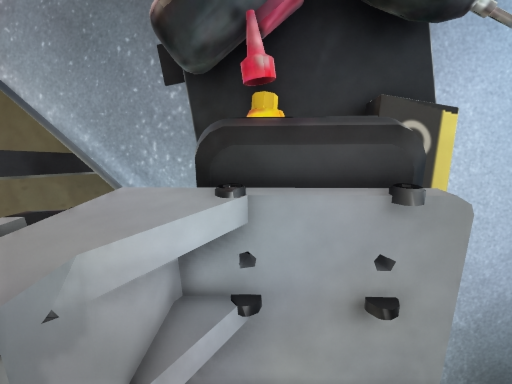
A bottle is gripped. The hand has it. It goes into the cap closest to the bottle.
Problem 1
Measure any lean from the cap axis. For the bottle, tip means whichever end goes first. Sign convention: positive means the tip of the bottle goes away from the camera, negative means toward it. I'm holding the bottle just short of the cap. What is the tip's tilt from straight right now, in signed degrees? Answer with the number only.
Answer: 11
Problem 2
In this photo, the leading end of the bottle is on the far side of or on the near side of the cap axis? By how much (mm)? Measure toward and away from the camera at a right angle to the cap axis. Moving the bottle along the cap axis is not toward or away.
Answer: Can't tell exactly from this view: somewhere between 5.0 mm to the near side and 6.0 mm to the far side. A closer look or another angle would help.
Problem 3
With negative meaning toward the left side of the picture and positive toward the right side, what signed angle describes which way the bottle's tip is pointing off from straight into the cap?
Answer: +10°
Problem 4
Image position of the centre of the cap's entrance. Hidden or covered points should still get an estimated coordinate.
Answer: (259, 81)
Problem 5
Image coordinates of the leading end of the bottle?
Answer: (265, 96)
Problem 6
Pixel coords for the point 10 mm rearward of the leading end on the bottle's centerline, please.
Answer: (264, 113)
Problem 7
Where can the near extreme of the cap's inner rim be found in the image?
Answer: (259, 77)
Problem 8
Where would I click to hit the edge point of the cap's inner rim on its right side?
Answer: (273, 78)
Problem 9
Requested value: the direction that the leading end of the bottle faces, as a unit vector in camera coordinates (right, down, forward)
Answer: [0.05, -1.00, -0.01]
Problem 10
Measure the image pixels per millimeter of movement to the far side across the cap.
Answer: 0.4
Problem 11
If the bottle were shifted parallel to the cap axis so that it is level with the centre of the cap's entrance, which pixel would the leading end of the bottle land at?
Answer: (263, 79)
